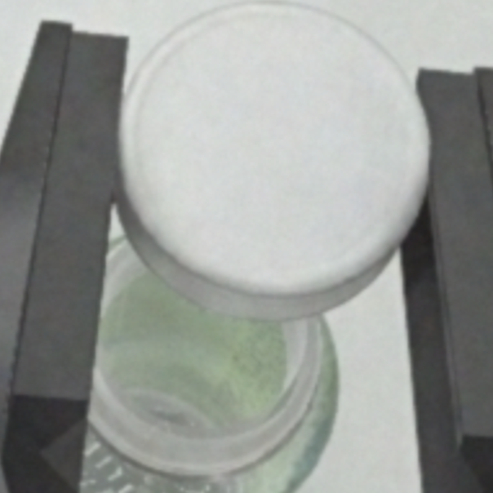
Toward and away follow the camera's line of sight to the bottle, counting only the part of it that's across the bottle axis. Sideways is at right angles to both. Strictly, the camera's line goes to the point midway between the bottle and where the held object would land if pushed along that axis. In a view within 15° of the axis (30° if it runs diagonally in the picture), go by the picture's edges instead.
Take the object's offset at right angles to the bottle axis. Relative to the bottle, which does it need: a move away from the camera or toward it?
toward
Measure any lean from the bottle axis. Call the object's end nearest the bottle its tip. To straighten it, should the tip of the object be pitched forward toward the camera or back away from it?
The tip should be pitched forward toward the camera.
